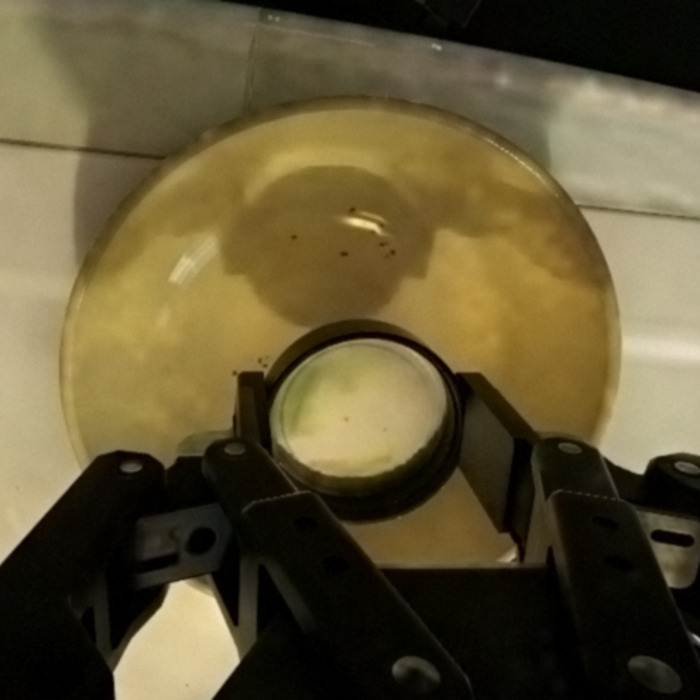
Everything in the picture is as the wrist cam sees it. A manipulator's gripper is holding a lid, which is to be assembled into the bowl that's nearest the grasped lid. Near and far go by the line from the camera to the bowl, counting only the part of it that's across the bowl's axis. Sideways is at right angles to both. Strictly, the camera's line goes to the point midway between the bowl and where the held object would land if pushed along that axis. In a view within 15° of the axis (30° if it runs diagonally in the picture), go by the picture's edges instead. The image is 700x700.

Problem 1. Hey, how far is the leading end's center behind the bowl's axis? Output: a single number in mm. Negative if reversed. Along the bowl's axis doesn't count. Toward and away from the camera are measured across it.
6.4
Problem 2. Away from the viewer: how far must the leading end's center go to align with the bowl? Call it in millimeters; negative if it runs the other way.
-6.4
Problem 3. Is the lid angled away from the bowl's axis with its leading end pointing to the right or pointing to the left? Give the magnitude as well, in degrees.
Left, 1.4°
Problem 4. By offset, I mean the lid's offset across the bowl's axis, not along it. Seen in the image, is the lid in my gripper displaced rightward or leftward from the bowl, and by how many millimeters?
Rightward, 1.1 mm
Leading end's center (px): (354, 411)
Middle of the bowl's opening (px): (340, 388)
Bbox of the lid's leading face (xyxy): [257, 318, 450, 497]
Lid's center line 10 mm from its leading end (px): (362, 428)
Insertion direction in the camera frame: [-0.01, -0.27, 0.96]
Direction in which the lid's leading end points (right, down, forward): [-0.03, -0.27, 0.96]
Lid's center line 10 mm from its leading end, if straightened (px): (361, 428)
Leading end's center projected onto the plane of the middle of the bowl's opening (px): (352, 407)
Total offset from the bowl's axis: 6.5 mm
